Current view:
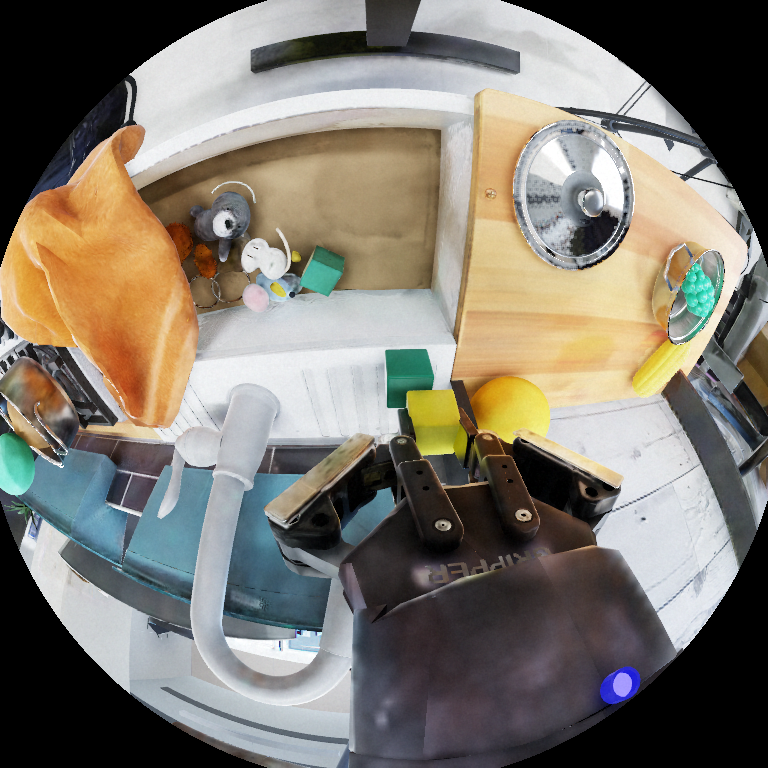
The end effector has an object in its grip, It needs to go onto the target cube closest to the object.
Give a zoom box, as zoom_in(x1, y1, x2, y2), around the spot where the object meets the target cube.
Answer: zoom_in(360, 330, 500, 470)
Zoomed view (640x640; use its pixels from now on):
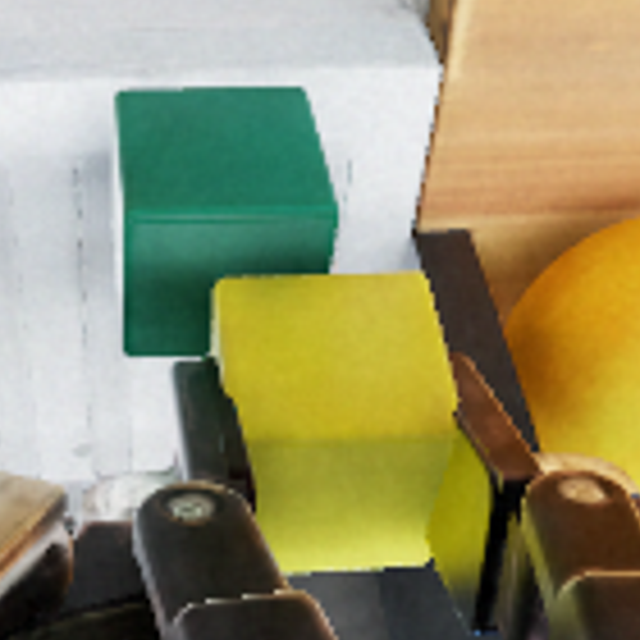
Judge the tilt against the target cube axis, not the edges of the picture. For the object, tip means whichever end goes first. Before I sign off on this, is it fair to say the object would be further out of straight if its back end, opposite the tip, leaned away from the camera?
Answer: No
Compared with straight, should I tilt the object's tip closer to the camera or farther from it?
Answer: Closer to the camera.
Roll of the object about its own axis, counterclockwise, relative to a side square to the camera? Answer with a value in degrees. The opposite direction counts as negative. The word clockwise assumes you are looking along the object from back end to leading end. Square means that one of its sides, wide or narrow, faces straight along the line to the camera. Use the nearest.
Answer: -11
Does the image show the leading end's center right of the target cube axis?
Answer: yes
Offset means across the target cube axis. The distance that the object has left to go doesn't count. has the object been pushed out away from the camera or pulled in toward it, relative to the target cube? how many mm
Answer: pushed out away from the camera, 8.7 mm
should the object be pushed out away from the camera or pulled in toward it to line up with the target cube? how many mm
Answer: pulled in toward the camera, 8.7 mm
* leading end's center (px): (312, 345)
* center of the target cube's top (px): (228, 293)
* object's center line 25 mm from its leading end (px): (335, 485)
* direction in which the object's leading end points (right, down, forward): [-0.01, -0.67, 0.75]
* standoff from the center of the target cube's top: 5.0 mm
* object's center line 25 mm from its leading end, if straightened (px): (341, 490)
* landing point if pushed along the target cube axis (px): (307, 319)
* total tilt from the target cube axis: 4°
